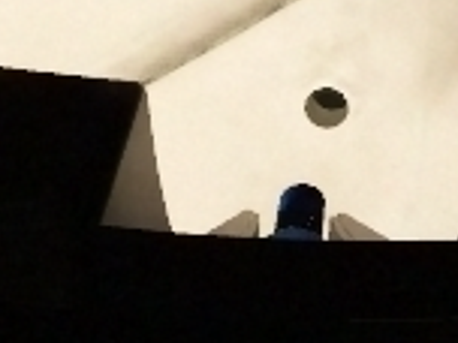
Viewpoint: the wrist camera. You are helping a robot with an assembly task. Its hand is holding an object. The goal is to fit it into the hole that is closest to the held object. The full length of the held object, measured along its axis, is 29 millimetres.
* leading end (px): (302, 201)
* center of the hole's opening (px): (326, 107)
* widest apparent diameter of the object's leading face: 46 px
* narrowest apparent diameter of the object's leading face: 38 px
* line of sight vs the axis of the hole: 17°
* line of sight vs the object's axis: 29°
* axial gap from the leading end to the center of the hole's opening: 28.9 mm
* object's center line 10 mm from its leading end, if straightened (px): (296, 221)
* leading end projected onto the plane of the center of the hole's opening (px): (317, 152)
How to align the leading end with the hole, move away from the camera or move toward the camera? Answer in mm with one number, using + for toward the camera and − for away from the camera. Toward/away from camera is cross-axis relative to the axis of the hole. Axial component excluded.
10.2
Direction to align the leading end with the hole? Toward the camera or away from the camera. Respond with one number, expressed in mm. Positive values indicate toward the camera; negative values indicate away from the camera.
10.2
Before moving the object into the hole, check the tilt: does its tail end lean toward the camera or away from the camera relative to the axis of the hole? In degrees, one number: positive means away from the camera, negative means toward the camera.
6
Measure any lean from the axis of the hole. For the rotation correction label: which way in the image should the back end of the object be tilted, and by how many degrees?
Left, 5°
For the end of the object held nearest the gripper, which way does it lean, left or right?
right
